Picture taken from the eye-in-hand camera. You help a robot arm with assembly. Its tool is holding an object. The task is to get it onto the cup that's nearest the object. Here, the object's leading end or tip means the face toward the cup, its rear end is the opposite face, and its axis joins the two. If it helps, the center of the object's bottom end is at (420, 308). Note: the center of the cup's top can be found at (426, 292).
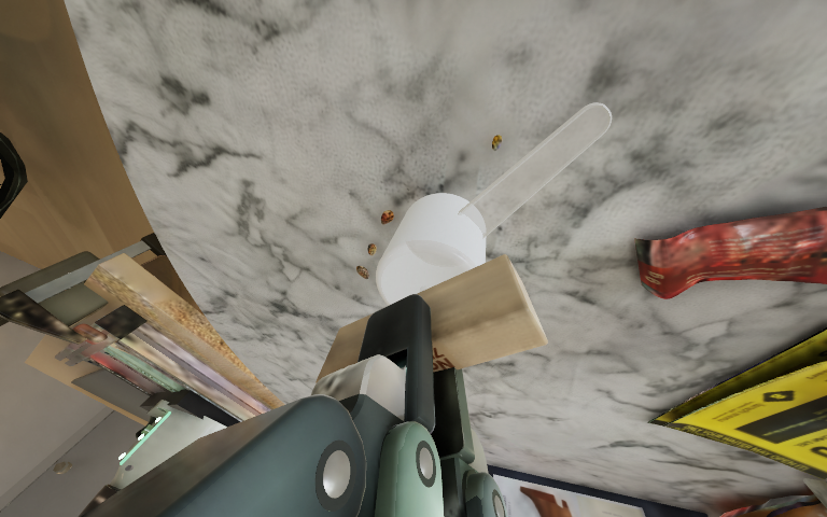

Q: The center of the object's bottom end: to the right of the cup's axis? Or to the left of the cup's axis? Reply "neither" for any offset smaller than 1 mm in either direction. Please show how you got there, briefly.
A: Leading end at (420, 308), cup at (426, 292)
Gap along the axis ≈ 6.1 mm
Pushed straight on, it lands at (423, 297)
Its miss has a component of 1.4 px to the left
Scale that way ≈ 2.5 px/mm
Offset = 1.4 / 2.5 = 0.6 mm
So: neither
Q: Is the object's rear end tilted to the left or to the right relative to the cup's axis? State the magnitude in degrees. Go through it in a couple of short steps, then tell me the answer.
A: Leading end at (420, 308)
10 mm back along its center line: (417, 328)
If it were straight, that would be at (414, 328)
The difference has a component of 3.5 px to the right
At about 2.84 px/mm, that's 3.5 / 2.84 = 1.2 mm
Its rear end leans asin(1.2 / 10) = 7° that way, so its leading end points to the left
So: right, 7 degrees
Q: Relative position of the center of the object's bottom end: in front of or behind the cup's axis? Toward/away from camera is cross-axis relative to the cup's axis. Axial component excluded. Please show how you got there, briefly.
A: Leading end at (420, 308), cup at (426, 292)
Gap along the axis ≈ 6.1 mm
Pushed straight on, it lands at (423, 297)
Its miss has a component of 5.4 px away from the viewer
Scale that way ≈ 1.76 px/mm
Offset = 5.4 / 1.76 = 3.1 mm
So: behind
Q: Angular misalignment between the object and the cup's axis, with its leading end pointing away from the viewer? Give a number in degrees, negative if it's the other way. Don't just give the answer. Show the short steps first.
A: If it were straight, the object would be seen about 49° from end-on
It's seen about 45° from end-on
Its rear end leans 49 - 45 = 4° toward the viewer, so its leading end points away from the viewer
So: 4
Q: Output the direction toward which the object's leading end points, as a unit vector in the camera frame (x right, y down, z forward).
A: [0.10, -0.55, 0.83]
